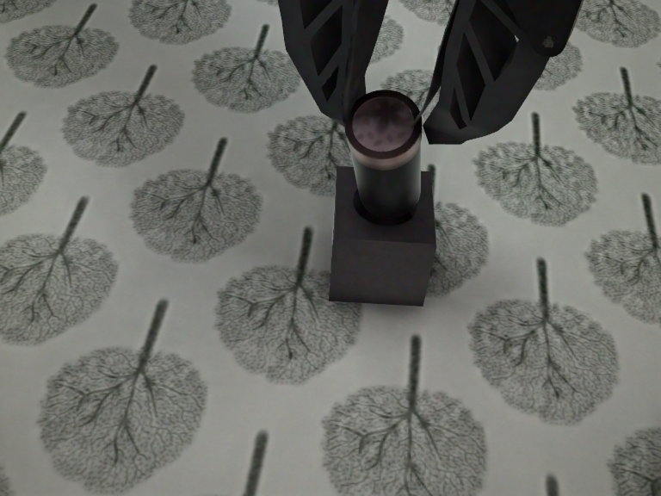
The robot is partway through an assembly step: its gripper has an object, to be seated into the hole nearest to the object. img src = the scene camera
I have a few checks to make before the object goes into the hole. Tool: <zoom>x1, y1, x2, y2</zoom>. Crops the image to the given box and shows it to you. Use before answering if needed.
<zoom>260, 20, 500, 260</zoom>
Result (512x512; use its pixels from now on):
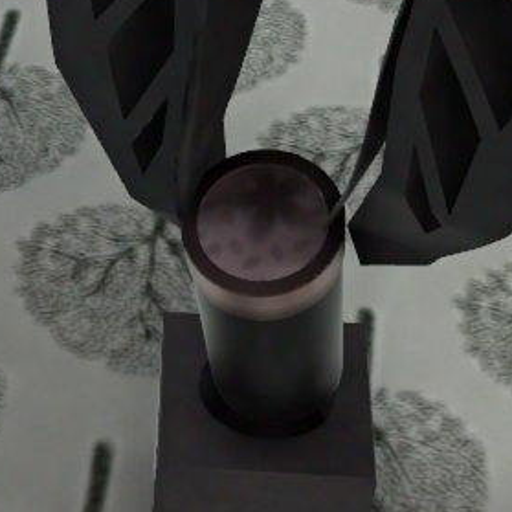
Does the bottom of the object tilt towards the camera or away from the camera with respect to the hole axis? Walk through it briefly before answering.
If it were straight, the object would be seen about 46° from end-on
It's seen about 23° from end-on
Its top leans 46 - 23 = 23° towards the camera, so its bottom points away from the camera
So: Away
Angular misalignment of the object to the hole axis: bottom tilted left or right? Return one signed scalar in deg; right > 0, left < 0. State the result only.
+5
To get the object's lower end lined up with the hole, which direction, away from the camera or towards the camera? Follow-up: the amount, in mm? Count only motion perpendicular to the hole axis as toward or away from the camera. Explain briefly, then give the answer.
Bottom at (276, 362), hole at (267, 388)
Gap along the axis ≈ 6.0 mm
Pushed straight in, it lands at (272, 389)
Its miss has a component of 0.5 px towards the camera
Scale that way ≈ 4.49 px/mm
Offset = 0.5 / 4.49 = 0.1 mm
So: Away, 0.1 mm
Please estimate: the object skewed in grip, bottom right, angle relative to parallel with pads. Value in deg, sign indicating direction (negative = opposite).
0
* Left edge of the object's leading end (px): (211, 355)
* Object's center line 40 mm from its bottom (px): (264, 242)
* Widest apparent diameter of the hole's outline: 139 px
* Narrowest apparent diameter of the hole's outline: 98 px
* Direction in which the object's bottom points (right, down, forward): [0.11, 0.32, 0.94]
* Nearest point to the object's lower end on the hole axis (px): (271, 360)
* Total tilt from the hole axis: 24°
